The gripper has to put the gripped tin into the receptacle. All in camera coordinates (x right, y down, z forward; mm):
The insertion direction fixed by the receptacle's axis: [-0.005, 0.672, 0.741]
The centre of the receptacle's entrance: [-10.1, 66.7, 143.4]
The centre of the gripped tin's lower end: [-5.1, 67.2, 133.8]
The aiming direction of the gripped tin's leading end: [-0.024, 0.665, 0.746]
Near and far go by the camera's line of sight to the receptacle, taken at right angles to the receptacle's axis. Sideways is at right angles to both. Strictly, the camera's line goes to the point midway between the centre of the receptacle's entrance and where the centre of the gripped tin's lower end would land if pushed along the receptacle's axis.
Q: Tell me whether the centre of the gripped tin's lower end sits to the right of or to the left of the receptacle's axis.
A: Right
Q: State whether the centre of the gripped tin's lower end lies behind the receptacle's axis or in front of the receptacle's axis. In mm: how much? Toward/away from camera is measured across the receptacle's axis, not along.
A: In front, 7.5 mm
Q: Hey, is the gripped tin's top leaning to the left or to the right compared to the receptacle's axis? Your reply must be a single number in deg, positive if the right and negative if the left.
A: +1
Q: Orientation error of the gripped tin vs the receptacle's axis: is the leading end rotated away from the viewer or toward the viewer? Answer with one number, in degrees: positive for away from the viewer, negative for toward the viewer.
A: +1
